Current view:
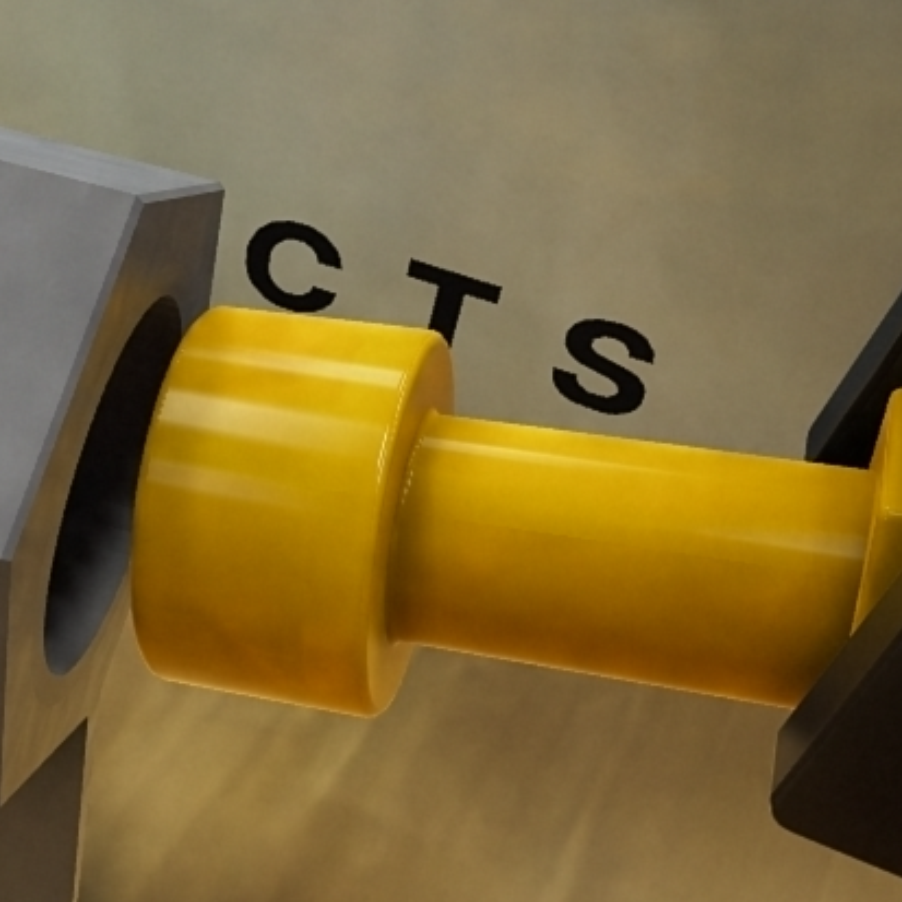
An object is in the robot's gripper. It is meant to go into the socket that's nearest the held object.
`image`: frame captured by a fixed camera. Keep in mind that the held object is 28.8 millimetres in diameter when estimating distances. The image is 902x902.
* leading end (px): (189, 493)
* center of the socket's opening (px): (116, 488)
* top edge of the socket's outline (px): (173, 297)
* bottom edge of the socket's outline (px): (59, 676)
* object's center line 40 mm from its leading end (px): (739, 577)
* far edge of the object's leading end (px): (234, 505)
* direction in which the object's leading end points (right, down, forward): [-0.92, -0.17, 0.36]
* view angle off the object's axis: 74°
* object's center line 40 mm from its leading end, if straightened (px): (717, 648)
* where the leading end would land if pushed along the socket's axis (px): (129, 476)
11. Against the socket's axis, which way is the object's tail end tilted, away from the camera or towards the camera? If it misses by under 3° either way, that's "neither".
towards
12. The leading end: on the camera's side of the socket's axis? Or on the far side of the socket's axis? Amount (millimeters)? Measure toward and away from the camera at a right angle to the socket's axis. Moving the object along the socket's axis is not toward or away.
far side, 4 mm
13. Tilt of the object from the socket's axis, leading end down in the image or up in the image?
down
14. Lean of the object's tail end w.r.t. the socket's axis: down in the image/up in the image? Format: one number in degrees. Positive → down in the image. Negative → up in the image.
-7
